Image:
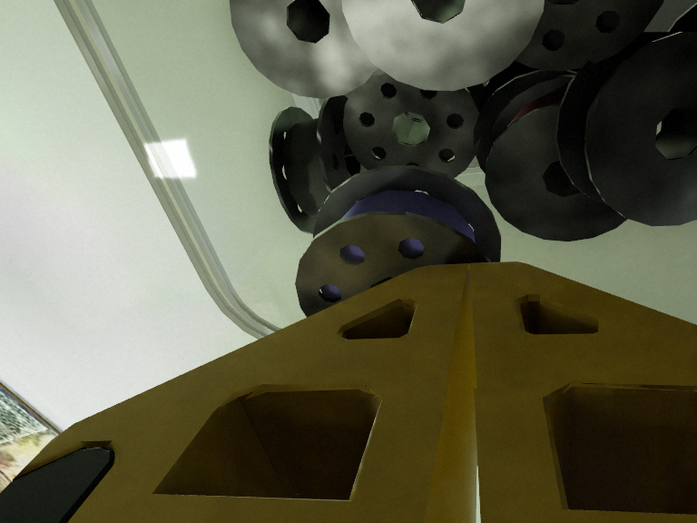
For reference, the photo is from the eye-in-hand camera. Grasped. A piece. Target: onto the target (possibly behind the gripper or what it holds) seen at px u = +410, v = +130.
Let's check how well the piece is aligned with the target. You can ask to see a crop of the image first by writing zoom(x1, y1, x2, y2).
zoom(290, 0, 680, 390)
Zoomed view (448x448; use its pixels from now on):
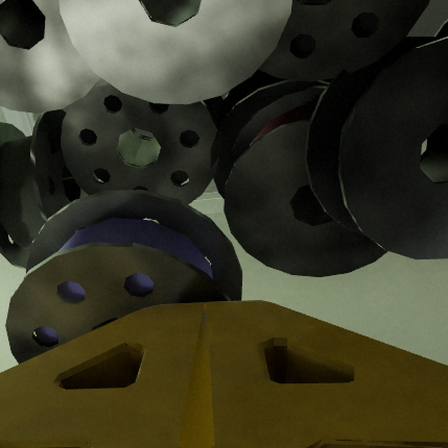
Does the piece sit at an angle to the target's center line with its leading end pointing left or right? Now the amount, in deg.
left, 4°
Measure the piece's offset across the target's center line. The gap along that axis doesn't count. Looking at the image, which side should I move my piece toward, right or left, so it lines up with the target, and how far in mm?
Left, 4.4 mm
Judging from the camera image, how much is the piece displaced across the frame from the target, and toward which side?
4.4 mm toward the right
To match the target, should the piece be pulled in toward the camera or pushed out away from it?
Pushed out
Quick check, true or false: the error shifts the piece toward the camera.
True
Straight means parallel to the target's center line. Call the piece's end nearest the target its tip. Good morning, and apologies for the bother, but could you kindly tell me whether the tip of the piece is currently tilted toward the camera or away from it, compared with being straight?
Away
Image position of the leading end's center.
(132, 282)
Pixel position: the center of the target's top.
(138, 149)
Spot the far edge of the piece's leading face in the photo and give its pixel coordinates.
(104, 355)
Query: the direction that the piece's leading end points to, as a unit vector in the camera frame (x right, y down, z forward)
[0.18, -0.63, 0.76]
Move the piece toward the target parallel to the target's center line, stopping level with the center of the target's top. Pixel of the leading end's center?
(177, 140)
